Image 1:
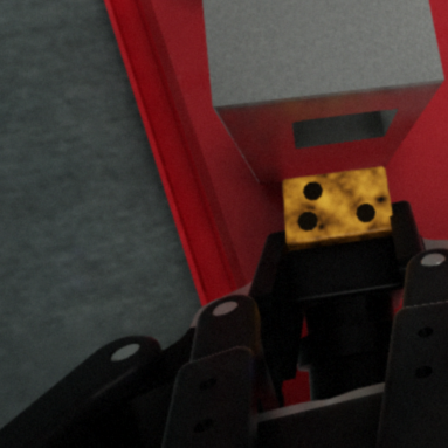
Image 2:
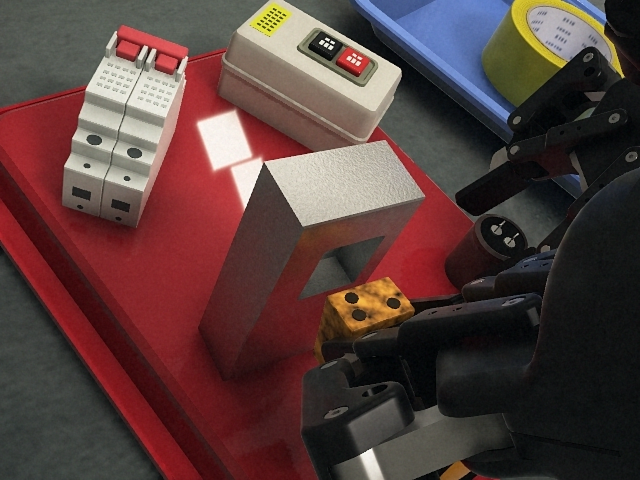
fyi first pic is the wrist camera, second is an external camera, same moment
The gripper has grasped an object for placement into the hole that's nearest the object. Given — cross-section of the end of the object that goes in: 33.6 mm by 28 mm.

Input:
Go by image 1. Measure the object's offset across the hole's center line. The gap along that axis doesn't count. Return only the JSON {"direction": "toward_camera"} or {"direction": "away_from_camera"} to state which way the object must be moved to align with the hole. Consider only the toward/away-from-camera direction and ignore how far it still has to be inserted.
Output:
{"direction": "toward_camera"}
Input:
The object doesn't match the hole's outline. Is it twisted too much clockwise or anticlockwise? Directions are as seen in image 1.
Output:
anticlockwise
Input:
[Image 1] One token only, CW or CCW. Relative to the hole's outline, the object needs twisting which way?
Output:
CW
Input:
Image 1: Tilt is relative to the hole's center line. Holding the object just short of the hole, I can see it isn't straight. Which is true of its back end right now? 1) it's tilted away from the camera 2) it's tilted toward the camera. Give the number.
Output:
2
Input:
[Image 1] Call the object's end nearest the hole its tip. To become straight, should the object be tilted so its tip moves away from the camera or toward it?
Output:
It should be tilted so its tip moves toward the camera.
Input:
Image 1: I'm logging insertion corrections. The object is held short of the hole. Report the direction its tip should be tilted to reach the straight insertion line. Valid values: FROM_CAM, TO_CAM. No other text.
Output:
TO_CAM
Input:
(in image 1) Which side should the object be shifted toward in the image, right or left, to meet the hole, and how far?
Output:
Right, 4.5 mm
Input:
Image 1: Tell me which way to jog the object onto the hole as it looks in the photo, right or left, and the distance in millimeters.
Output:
Right, 4.5 millimeters
